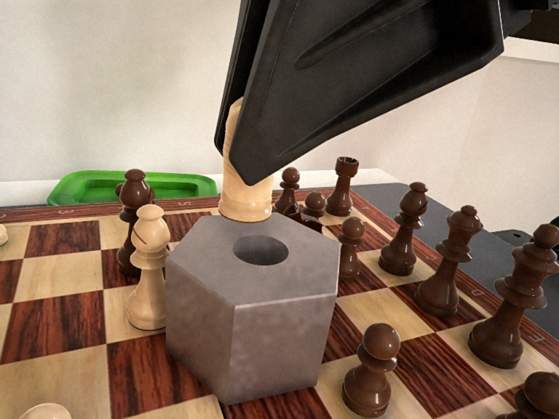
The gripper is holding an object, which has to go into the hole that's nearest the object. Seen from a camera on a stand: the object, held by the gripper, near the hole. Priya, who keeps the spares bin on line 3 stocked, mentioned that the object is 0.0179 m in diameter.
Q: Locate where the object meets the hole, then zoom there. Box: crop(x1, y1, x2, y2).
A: crop(170, 180, 340, 350)
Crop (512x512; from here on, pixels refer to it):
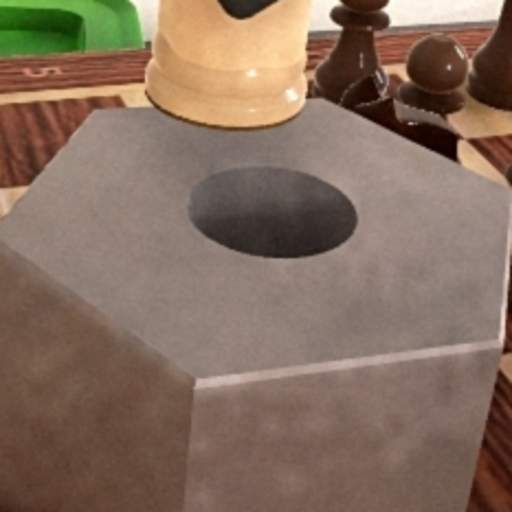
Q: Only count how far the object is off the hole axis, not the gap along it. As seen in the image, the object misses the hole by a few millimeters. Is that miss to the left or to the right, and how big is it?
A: To the left, 6.5 mm
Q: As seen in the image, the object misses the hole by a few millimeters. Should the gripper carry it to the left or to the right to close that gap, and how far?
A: To the right, 6.5 mm
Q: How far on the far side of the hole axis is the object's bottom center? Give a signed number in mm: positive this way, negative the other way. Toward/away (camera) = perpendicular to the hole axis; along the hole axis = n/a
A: +9.2
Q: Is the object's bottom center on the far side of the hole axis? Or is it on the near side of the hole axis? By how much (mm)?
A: Far side, 9.2 mm
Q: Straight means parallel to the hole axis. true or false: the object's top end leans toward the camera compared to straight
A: false
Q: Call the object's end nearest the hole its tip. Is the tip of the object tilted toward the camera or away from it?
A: toward
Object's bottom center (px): (225, 95)
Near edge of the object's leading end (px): (219, 130)
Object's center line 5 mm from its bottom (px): (229, 54)
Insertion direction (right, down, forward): [-0.12, 0.89, 0.43]
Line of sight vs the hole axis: 58.4°
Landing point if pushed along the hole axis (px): (218, 162)
